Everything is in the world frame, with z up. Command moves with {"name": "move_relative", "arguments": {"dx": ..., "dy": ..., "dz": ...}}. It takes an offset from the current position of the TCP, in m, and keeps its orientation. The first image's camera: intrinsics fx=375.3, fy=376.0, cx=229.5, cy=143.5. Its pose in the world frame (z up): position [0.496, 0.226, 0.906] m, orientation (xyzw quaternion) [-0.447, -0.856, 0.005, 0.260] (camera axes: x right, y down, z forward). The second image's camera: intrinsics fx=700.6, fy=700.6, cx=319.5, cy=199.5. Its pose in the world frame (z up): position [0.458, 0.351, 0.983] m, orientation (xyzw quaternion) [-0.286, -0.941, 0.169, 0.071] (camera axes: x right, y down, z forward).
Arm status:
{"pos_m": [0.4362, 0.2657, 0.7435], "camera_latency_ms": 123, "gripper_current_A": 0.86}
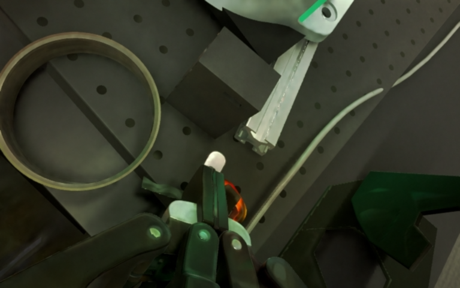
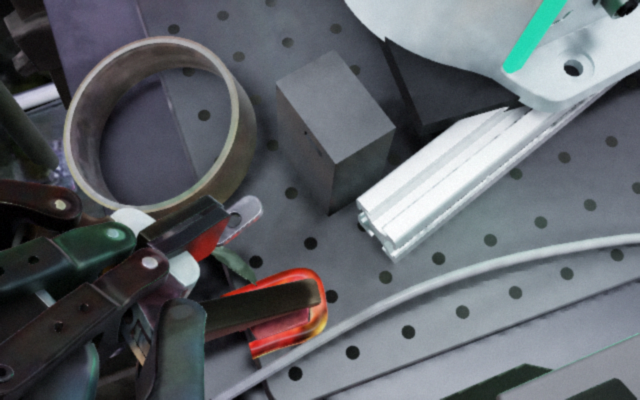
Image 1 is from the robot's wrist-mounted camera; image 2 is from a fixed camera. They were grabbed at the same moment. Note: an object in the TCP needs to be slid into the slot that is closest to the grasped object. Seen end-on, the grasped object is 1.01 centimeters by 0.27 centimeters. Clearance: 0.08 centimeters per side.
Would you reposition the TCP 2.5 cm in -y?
{"name": "move_relative", "arguments": {"dx": 0.0000, "dy": -0.0250, "dz": 0.0000}}
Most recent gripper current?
0.86 A
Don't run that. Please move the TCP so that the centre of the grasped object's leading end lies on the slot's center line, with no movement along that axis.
{"name": "move_relative", "arguments": {"dx": 0.0000, "dy": -0.0095, "dz": -0.0025}}
